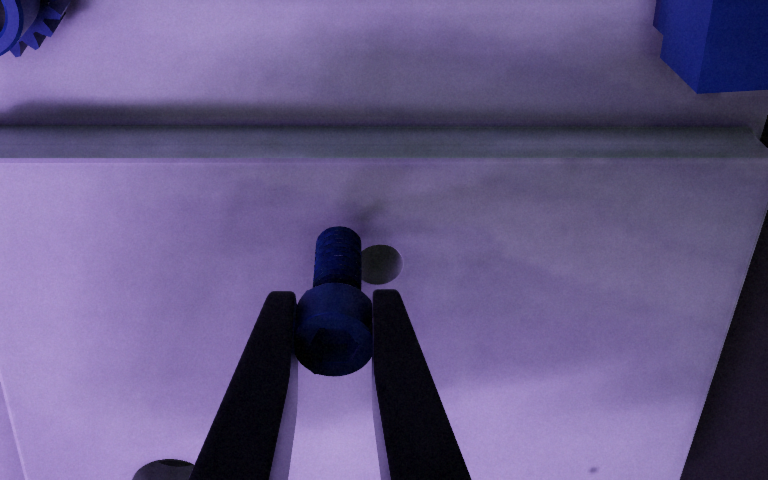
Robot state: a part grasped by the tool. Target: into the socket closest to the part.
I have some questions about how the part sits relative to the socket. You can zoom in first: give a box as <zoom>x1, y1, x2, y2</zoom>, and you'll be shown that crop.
<zoom>180, 60, 470, 350</zoom>
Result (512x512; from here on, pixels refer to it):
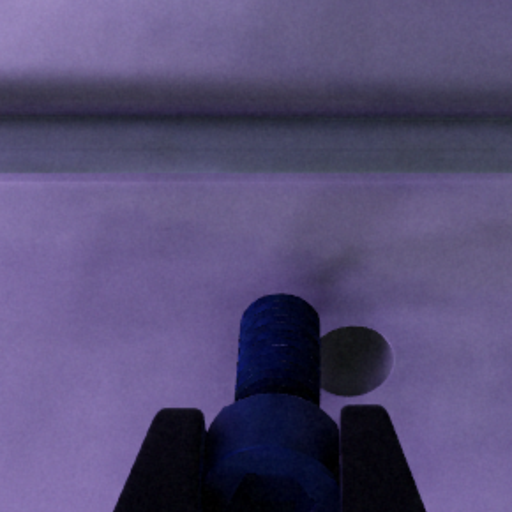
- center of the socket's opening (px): [351, 362]
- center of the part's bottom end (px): [280, 323]
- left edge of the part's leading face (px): [239, 326]
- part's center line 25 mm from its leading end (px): [271, 477]
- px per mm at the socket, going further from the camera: 7.6
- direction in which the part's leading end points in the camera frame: [-0.01, -0.54, 0.84]
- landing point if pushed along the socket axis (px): [277, 294]
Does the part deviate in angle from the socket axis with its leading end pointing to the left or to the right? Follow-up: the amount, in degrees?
right, 4°
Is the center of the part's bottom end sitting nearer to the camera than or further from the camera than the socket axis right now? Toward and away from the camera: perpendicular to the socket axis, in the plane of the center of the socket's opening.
nearer
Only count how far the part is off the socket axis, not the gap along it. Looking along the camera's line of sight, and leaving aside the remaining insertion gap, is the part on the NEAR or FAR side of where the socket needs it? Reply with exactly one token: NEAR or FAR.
NEAR
